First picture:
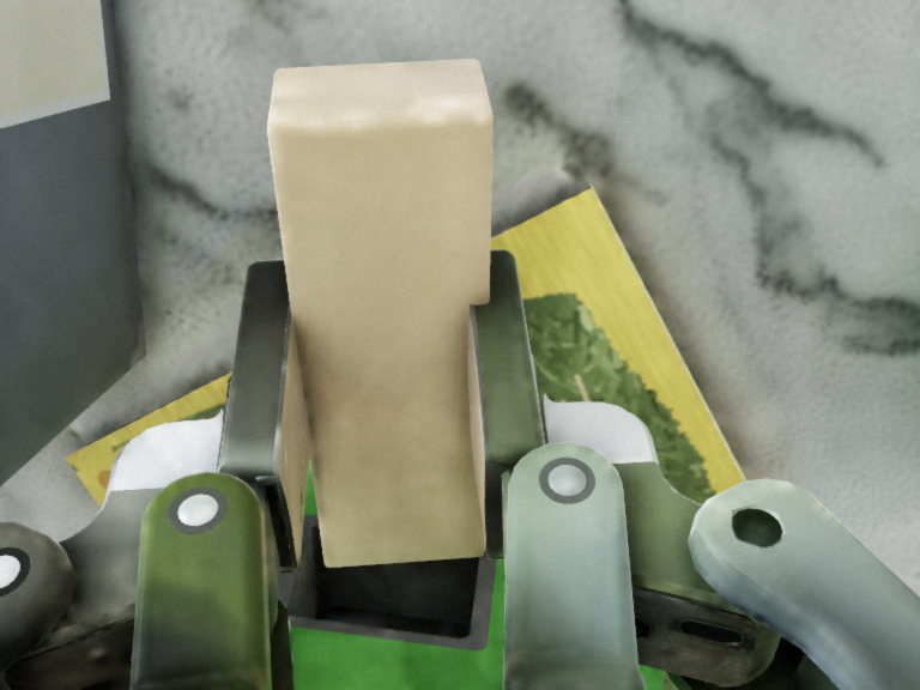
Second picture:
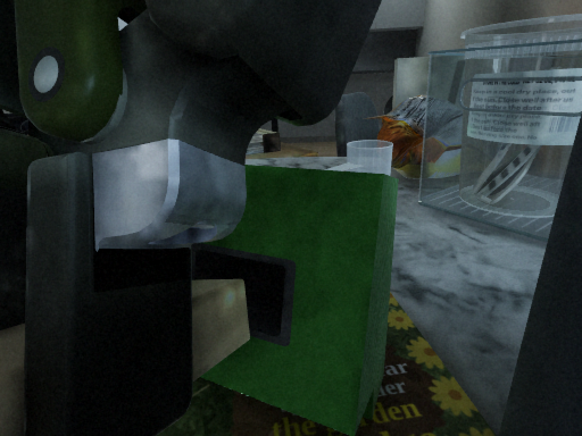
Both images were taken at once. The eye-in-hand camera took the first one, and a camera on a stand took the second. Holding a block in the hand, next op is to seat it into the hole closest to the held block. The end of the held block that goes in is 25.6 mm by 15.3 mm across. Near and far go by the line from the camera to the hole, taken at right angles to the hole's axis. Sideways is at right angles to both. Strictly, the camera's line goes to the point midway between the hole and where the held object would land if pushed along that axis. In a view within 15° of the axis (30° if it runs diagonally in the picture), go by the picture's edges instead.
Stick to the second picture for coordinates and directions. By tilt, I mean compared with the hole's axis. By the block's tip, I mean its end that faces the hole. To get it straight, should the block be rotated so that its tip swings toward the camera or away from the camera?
Toward the camera

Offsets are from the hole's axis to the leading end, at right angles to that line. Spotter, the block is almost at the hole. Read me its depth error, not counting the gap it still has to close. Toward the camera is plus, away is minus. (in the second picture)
-3.3 mm

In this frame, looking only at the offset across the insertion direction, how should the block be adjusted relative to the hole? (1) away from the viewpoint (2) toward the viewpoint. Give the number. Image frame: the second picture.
2

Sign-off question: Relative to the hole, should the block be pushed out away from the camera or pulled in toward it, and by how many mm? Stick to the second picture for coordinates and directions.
In toward the camera, 3.3 mm

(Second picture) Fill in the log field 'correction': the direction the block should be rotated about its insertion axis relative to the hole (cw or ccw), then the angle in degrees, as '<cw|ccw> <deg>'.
cw 12

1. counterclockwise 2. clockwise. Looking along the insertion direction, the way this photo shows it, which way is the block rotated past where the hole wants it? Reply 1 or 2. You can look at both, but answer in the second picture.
1

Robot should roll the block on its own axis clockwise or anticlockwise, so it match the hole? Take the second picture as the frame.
clockwise

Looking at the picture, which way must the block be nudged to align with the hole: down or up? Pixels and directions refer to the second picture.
Up

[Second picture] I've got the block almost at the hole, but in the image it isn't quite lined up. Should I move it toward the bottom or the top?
top
